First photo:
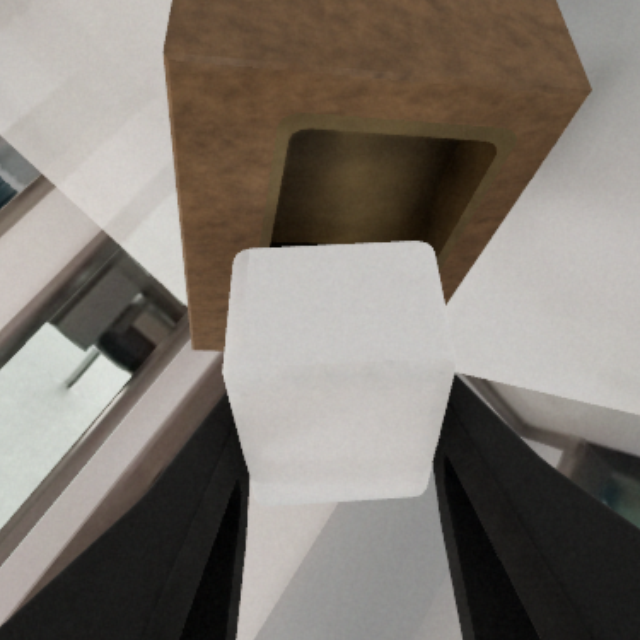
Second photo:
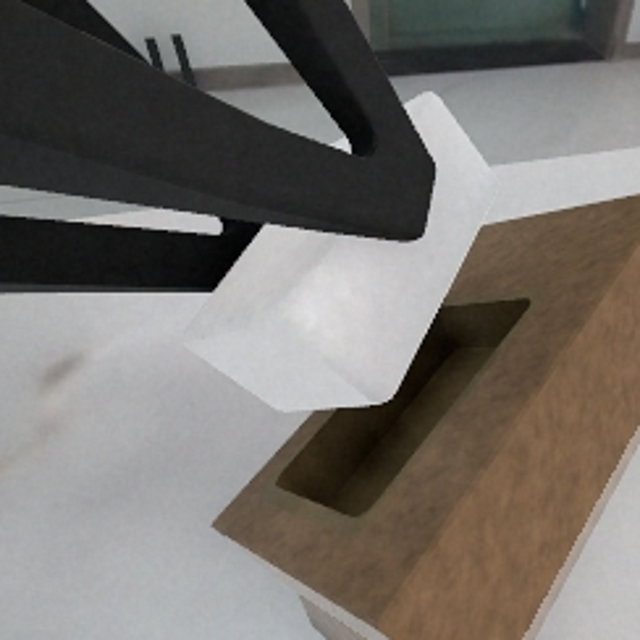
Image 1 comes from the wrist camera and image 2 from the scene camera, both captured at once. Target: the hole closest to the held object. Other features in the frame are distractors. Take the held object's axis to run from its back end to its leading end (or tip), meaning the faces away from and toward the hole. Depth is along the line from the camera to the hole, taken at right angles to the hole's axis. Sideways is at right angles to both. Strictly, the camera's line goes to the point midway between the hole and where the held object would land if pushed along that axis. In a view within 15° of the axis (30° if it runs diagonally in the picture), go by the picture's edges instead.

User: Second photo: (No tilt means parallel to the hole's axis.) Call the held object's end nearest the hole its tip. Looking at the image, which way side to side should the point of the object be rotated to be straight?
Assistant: Left

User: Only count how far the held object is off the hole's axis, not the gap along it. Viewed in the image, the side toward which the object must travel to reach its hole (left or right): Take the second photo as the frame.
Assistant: Left

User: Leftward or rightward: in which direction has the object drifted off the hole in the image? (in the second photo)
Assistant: Rightward

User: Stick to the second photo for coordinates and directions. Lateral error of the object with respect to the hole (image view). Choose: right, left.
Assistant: Right

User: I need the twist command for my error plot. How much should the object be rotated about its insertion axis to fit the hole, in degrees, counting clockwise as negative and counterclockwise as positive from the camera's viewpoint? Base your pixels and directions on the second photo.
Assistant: -9.6°

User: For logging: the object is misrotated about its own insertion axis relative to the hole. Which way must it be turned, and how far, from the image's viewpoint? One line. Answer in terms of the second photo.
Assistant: clockwise 9.6 degrees

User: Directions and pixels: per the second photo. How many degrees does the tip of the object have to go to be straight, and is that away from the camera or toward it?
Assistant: 5.3°, toward the camera

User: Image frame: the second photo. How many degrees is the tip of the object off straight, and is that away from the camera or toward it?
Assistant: 5.3°, away from the camera

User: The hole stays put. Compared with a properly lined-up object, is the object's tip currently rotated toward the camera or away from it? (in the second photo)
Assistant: The tip is rotated 5.3° away from the camera.
